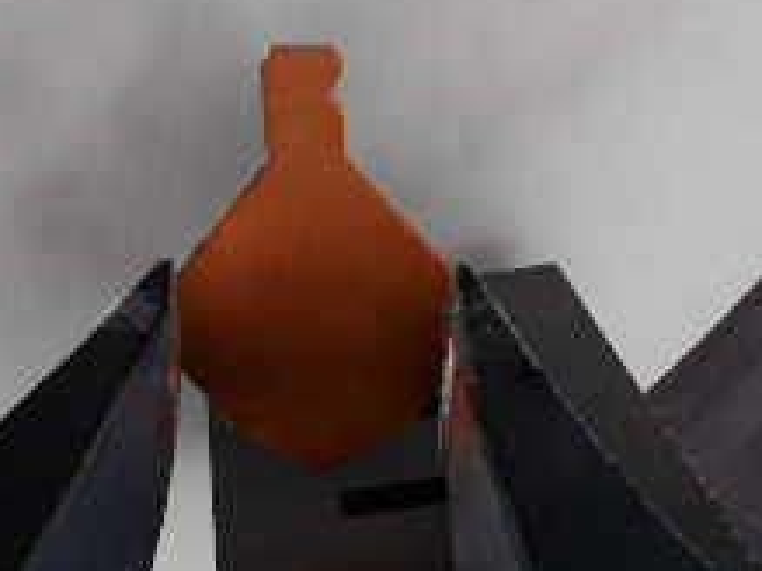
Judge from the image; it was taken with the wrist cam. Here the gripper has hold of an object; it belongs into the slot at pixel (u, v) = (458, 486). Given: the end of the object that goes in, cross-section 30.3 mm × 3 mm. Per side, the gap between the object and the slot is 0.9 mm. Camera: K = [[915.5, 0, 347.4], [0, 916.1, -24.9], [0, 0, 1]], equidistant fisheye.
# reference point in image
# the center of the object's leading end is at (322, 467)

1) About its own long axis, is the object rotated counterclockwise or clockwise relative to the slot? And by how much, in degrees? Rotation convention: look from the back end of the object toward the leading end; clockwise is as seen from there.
Clockwise, 8 degrees
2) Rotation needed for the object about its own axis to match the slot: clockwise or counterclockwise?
Counterclockwise
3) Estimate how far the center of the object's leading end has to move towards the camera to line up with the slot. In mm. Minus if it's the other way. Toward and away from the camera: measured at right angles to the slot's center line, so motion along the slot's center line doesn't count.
-2.3
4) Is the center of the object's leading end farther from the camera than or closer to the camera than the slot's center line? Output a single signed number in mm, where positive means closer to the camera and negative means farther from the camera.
2.3
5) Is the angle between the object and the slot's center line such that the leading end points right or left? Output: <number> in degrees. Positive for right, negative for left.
-1
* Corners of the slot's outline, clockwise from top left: (336, 492), (565, 452), (576, 475), (341, 517)
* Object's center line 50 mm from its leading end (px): (303, 119)
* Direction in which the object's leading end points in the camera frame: [0.03, 0.96, 0.27]
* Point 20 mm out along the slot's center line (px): (463, 377)
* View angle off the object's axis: 44 degrees
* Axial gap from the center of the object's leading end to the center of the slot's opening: 6.6 mm
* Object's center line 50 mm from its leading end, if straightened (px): (299, 116)
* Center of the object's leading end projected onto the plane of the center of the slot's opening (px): (325, 501)
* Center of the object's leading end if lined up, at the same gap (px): (459, 453)
